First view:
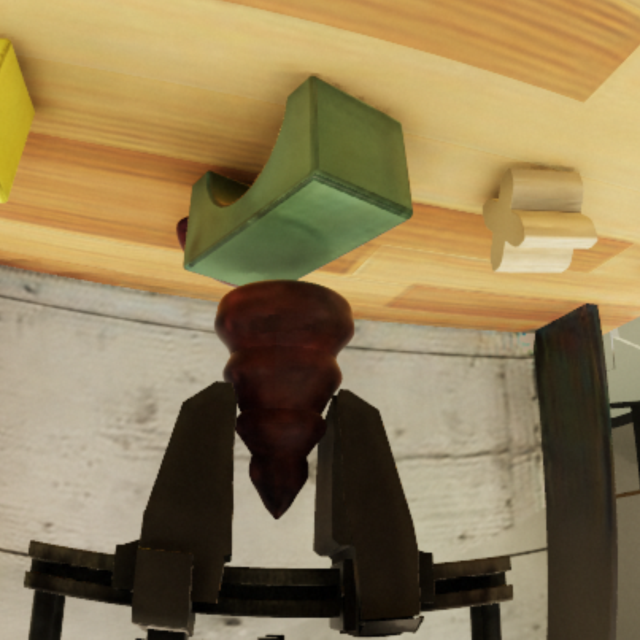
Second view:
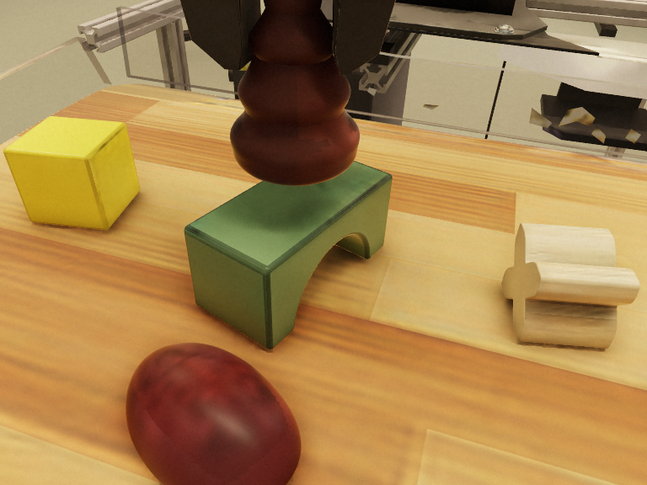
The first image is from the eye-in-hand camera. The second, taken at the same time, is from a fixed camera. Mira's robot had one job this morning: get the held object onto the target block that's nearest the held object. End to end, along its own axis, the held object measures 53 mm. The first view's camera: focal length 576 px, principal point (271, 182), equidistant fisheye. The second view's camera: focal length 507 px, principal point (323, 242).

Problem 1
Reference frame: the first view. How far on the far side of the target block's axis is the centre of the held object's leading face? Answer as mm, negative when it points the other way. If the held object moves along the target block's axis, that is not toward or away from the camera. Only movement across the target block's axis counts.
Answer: 2.2
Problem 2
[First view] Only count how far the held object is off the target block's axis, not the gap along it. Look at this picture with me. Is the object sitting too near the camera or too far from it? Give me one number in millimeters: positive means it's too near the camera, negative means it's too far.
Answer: -2.2 mm
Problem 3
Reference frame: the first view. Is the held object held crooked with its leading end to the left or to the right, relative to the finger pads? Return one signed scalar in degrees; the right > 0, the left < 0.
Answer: 0.2
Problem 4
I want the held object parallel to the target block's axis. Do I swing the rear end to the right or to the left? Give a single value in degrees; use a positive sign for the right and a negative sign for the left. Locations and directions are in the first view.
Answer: 0.6
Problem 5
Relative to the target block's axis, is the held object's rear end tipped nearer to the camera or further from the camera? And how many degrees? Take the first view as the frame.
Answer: 0.5 deg further
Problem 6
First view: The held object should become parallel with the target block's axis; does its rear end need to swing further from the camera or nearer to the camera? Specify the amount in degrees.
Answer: 0.5 deg nearer
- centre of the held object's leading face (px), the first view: (285, 299)
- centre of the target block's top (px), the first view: (287, 248)
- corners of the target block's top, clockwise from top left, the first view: (180, 271), (313, 174), (417, 217), (269, 296)
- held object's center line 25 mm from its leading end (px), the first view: (281, 399)
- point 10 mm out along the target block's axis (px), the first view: (286, 284)
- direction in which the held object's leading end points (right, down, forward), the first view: [0.04, -0.84, 0.53]
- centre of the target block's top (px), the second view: (297, 197)
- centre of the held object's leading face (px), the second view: (295, 160)
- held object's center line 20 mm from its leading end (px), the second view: (294, 88)
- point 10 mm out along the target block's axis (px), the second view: (297, 166)
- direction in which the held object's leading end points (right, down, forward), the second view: [-0.02, 0.79, 0.61]
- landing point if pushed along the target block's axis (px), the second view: (296, 201)
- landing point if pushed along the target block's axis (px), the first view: (286, 251)
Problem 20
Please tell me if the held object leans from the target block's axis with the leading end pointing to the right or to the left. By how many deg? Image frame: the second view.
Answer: 0.6 deg right
